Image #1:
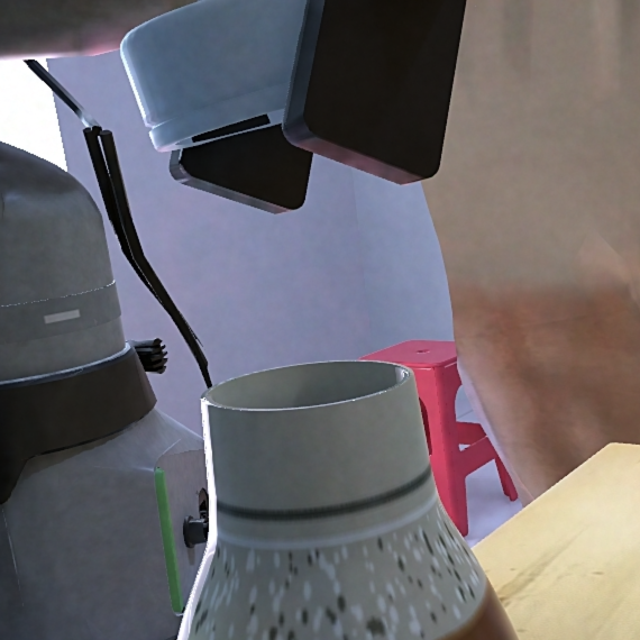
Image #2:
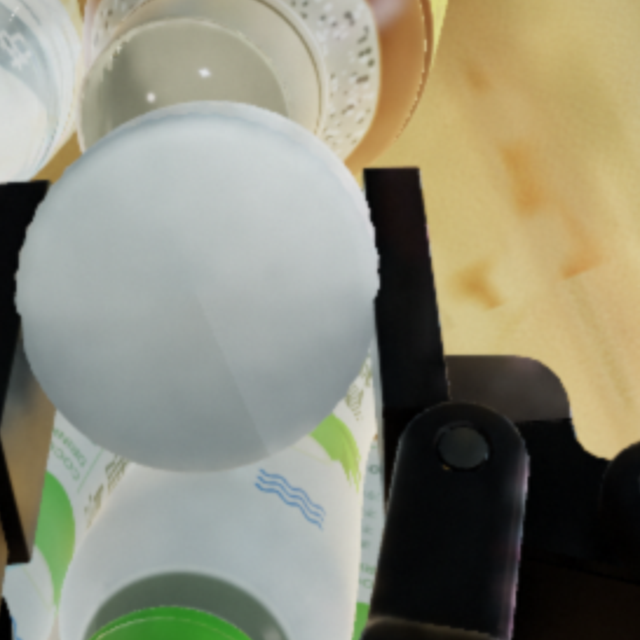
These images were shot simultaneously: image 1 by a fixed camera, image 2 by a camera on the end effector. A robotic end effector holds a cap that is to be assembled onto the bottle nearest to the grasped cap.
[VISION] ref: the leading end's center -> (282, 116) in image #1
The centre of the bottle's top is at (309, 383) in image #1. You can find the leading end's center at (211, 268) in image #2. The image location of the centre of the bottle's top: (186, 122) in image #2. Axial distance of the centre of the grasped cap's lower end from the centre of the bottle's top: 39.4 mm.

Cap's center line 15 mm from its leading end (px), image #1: (247, 15)
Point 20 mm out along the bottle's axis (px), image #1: (291, 252)
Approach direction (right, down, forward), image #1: [0.06, 0.96, 0.28]
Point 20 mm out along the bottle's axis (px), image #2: (152, 162)
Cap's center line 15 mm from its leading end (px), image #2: (197, 293)
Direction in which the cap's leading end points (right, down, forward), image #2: [-0.05, 0.01, 1.00]
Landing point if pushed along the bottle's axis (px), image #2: (267, 169)
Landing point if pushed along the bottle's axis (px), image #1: (314, 365)

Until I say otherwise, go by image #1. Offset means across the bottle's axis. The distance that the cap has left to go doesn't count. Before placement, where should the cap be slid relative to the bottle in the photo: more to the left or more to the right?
It should be slid more to the left.

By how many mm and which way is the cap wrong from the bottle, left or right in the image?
1 mm right

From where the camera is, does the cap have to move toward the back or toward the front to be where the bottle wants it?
front

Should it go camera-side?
Yes.

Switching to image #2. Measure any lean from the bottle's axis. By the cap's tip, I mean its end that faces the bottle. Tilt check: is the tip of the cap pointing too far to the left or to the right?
left
